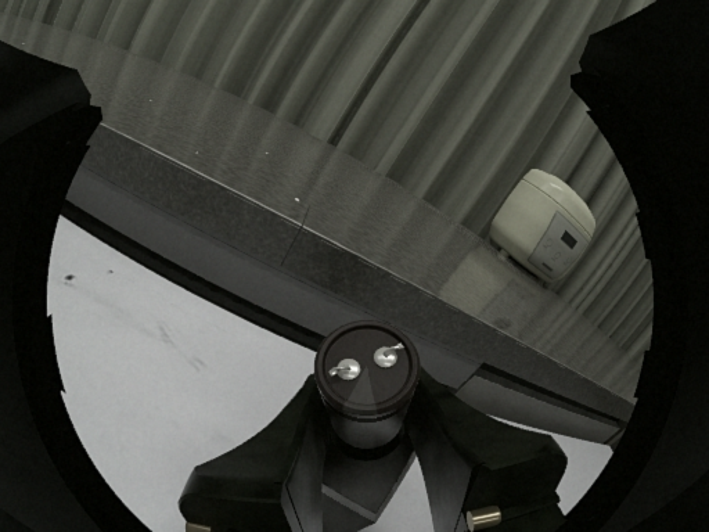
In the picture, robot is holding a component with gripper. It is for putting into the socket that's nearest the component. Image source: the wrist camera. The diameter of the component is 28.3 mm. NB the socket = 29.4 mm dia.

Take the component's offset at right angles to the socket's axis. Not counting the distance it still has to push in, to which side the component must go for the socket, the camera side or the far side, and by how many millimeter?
To the camera side, 4.0 mm.
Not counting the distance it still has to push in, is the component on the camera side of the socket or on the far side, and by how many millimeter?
On the far side, 4.0 mm.
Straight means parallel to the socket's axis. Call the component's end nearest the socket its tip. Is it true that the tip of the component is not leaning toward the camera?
Yes
